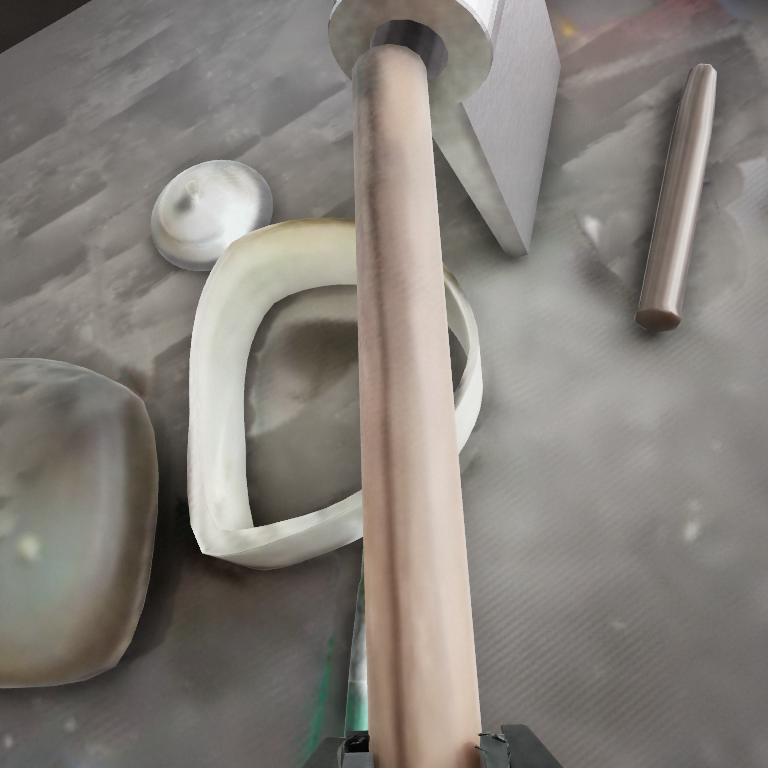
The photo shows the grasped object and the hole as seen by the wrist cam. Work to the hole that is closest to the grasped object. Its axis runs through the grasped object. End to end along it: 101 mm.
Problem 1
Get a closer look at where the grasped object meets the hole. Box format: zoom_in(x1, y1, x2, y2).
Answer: zoom_in(190, 0, 620, 430)
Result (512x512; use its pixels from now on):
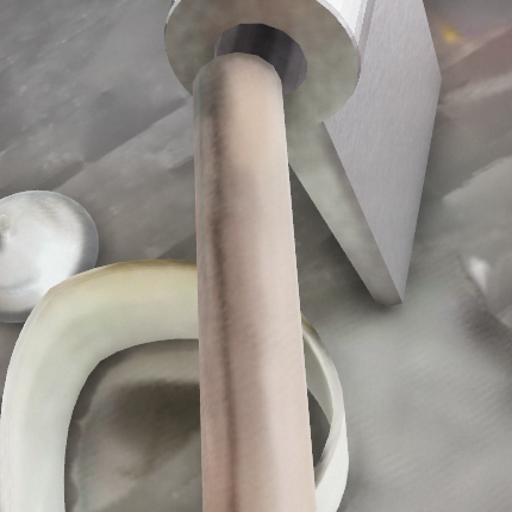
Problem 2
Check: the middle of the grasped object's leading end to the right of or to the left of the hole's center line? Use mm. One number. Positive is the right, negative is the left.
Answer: -2
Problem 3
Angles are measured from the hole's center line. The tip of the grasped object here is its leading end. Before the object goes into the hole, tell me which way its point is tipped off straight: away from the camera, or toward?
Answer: Away
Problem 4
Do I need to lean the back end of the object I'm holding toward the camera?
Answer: No.
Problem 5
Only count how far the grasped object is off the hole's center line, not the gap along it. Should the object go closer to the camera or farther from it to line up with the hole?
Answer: Closer
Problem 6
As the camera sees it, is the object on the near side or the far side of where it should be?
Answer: the far side
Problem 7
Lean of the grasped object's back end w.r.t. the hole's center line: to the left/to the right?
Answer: right
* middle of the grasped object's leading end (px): (236, 90)
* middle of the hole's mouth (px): (260, 62)
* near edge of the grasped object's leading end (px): (244, 52)
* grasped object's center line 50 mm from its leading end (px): (256, 458)
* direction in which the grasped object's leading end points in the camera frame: [-0.04, -0.91, 0.40]
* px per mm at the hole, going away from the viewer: 5.9
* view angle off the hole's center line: 47.8°
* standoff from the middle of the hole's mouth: 4 mm
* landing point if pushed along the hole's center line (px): (244, 61)
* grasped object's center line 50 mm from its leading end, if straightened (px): (137, 466)
